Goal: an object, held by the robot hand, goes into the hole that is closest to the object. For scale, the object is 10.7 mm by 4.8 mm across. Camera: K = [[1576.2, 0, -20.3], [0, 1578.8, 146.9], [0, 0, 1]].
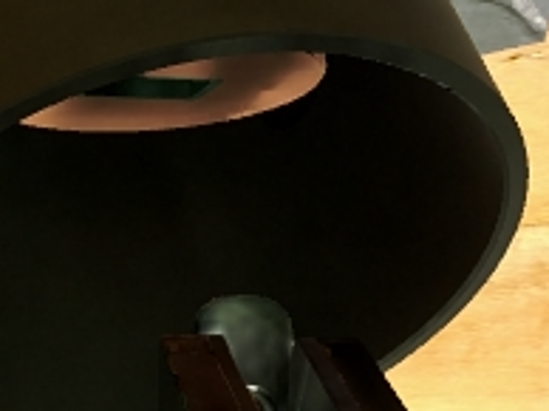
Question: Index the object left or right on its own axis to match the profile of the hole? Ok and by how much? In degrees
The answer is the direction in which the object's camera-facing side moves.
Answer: 12° right
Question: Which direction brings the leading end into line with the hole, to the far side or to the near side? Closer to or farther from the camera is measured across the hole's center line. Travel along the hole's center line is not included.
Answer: Far side
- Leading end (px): [238, 297]
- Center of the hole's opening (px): [146, 87]
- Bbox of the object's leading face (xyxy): [194, 294, 284, 300]
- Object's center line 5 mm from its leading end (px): [241, 343]
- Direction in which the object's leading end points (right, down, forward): [-0.02, -0.98, 0.22]
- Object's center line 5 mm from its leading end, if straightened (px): [242, 342]
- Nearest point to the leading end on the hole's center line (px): [160, 307]
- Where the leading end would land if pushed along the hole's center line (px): [221, 70]
